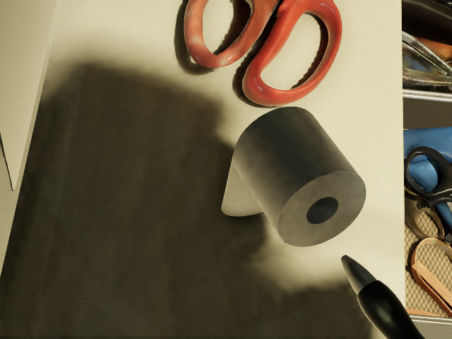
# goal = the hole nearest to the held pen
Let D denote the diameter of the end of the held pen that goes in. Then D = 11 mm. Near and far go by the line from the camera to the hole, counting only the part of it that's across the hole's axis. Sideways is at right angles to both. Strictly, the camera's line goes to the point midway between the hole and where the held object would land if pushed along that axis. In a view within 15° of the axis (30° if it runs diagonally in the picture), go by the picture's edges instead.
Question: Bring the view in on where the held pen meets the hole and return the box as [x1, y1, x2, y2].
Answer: [232, 119, 452, 339]
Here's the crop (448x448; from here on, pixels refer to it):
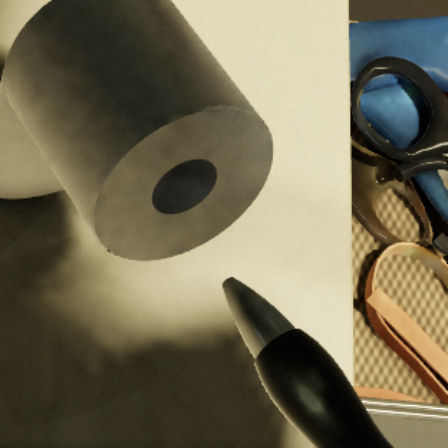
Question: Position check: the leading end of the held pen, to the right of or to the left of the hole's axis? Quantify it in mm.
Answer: Left, 3.4 mm
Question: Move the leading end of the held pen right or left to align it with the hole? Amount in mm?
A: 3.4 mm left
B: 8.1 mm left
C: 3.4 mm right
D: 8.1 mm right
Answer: C
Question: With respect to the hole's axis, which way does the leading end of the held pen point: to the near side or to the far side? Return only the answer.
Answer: Near side
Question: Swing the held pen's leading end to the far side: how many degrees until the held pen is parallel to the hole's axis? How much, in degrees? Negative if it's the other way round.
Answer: 11.0
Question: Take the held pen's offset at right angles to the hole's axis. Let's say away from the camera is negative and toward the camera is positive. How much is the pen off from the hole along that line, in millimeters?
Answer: -5.3 mm
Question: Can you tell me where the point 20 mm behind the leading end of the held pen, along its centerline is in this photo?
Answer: (290, 363)
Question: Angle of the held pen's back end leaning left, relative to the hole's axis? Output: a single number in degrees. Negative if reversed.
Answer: -2.5
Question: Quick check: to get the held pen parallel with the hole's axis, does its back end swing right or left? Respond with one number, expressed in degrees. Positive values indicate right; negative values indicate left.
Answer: -2.5
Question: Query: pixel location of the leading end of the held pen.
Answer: (226, 280)
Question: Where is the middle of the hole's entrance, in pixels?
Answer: (184, 187)
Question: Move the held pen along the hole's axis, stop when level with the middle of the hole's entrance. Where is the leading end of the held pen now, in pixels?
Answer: (179, 211)
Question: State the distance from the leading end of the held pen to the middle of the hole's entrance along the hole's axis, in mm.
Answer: 19.1 mm
